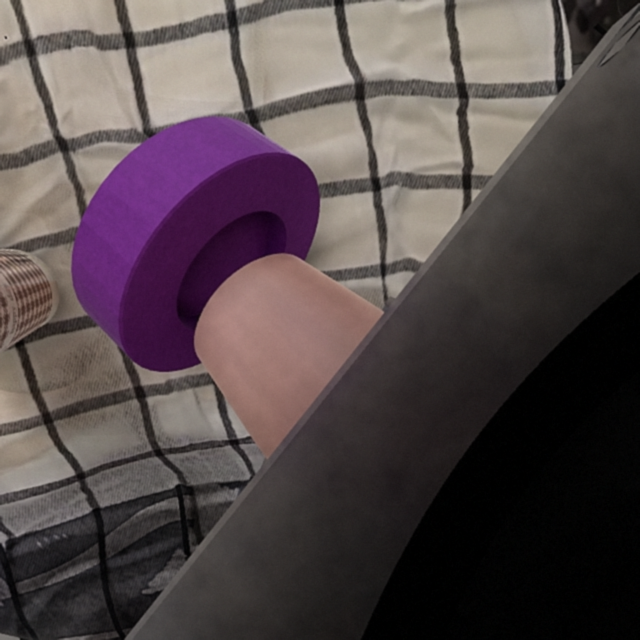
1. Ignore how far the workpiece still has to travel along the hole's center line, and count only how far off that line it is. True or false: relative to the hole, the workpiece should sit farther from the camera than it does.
True
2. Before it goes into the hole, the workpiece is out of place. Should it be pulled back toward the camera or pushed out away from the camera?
Pushed out
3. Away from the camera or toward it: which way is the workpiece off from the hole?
toward
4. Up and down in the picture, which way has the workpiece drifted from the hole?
Down
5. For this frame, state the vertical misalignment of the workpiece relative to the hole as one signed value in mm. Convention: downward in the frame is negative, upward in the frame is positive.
-7.4 mm
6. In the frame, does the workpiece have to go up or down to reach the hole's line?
It has to go up in the frame.
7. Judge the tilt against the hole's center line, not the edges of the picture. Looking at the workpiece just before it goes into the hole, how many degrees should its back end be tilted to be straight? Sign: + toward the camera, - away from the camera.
-8°
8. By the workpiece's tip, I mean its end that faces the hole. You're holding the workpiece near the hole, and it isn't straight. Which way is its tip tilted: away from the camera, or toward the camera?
away
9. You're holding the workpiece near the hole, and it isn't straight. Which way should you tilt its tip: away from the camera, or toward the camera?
toward
